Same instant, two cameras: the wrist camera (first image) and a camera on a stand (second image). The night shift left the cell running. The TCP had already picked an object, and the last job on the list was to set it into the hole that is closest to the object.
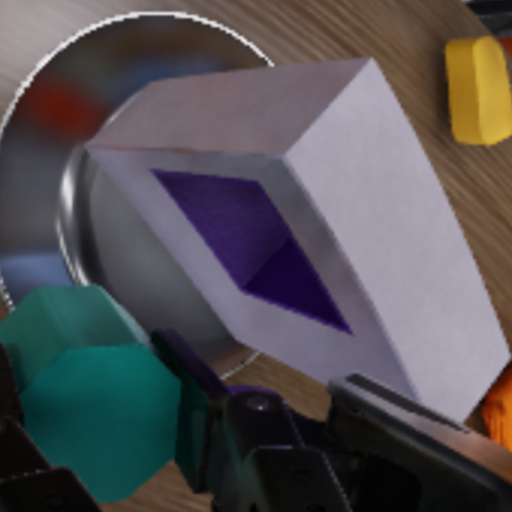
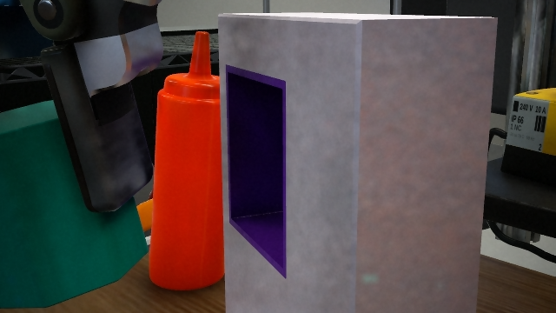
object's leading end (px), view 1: (139, 331)
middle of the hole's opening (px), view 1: (248, 245)
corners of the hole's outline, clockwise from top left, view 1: (156, 174), (257, 187), (345, 328), (241, 288)
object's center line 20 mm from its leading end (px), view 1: (77, 391)
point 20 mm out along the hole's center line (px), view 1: (193, 304)
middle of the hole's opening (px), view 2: (253, 162)
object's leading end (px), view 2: (121, 171)
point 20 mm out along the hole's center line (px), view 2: (180, 170)
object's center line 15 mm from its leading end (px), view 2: (63, 190)
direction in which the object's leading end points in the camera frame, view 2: [0.87, -0.30, 0.40]
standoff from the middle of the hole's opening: 33.9 mm
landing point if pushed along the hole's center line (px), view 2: (247, 159)
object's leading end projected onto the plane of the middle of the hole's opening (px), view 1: (237, 230)

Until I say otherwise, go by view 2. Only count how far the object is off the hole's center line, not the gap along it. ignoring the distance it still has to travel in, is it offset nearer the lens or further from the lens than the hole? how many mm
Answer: further from the lens, 4.9 mm

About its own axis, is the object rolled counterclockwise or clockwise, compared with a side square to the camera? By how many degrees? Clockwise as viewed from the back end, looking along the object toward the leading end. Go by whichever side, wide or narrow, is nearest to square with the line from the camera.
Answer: clockwise, 14°

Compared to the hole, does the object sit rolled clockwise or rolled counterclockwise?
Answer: counterclockwise

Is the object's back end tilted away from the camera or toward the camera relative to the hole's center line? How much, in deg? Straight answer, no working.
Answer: toward, 2°

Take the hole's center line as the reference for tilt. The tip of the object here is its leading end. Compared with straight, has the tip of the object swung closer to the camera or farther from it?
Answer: farther

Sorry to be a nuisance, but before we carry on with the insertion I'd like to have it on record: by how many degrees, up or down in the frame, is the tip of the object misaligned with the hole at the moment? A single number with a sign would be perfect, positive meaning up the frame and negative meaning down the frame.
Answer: +12°

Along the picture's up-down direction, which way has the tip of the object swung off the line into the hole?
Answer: Upward

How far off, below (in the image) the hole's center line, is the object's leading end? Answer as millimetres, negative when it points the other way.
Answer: -1.1

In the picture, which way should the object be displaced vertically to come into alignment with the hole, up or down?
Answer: Down

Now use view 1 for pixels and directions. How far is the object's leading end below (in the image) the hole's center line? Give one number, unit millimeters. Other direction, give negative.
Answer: -4.5

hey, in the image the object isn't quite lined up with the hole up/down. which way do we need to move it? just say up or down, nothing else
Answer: down
